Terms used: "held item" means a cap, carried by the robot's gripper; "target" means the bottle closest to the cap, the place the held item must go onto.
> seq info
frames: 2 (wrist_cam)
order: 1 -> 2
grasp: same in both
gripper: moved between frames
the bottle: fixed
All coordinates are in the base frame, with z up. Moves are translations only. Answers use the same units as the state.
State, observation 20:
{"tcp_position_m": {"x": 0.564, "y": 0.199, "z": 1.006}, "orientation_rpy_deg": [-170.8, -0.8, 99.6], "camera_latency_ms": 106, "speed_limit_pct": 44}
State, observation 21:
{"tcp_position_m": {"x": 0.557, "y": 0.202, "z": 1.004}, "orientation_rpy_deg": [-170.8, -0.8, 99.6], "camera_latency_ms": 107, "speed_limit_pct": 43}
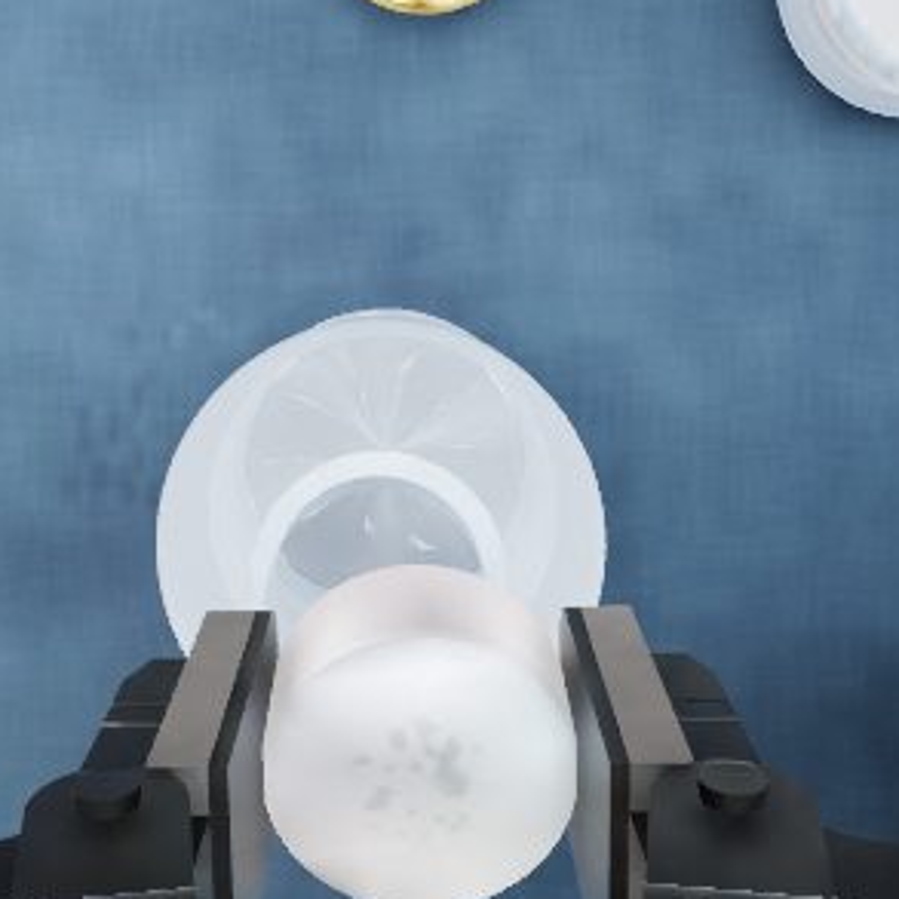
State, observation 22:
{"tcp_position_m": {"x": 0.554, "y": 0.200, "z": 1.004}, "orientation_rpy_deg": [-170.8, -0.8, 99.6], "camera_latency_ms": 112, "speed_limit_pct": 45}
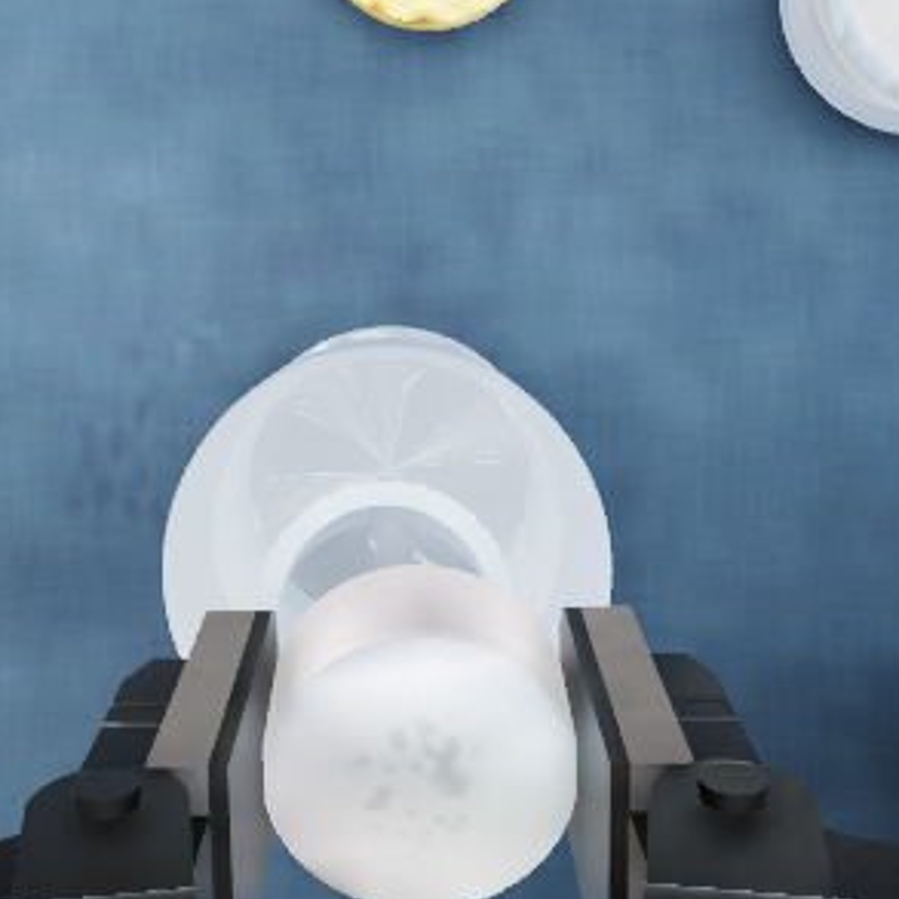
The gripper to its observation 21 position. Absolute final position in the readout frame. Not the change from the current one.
{"x": 0.557, "y": 0.202, "z": 1.004}
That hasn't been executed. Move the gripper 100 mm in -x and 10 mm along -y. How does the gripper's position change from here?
{"x": -0.100, "y": -0.010, "z": 0.000}
